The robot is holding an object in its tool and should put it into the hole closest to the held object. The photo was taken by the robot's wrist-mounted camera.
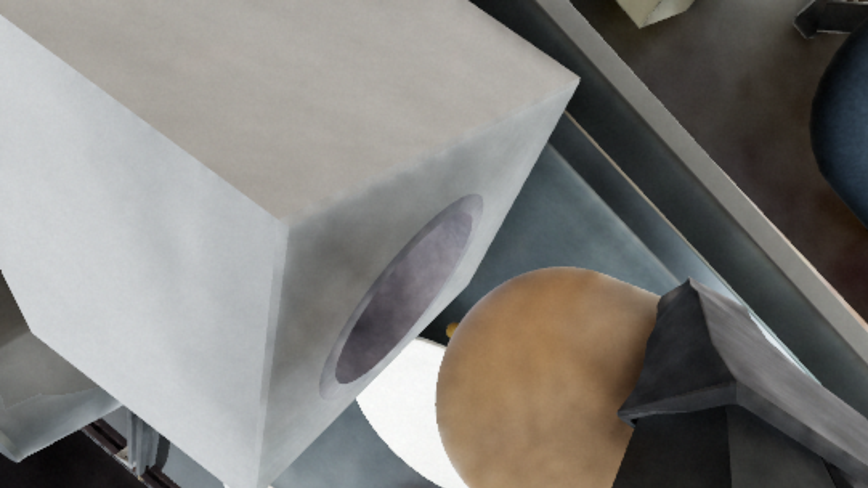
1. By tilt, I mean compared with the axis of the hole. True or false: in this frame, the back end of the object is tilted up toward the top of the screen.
True
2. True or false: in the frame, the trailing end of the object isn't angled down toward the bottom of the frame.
True
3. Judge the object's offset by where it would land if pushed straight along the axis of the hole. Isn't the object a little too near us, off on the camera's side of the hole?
Yes
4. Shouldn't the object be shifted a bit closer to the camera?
No
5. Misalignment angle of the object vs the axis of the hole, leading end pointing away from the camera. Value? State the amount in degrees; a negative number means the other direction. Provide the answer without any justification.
-1
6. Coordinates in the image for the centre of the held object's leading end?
(447, 326)
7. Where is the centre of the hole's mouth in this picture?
(409, 299)
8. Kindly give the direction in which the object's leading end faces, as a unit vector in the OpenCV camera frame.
[-0.86, -0.51, 0.01]
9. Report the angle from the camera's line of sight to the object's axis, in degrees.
84
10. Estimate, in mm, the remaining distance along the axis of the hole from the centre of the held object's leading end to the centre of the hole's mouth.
13.5 mm
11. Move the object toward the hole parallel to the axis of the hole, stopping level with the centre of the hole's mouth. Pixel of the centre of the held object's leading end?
(384, 279)
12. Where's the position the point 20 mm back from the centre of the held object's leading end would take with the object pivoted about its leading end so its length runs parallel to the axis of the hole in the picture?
(543, 397)
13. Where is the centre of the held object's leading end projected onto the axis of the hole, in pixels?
(457, 335)
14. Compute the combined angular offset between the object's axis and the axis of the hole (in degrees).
6
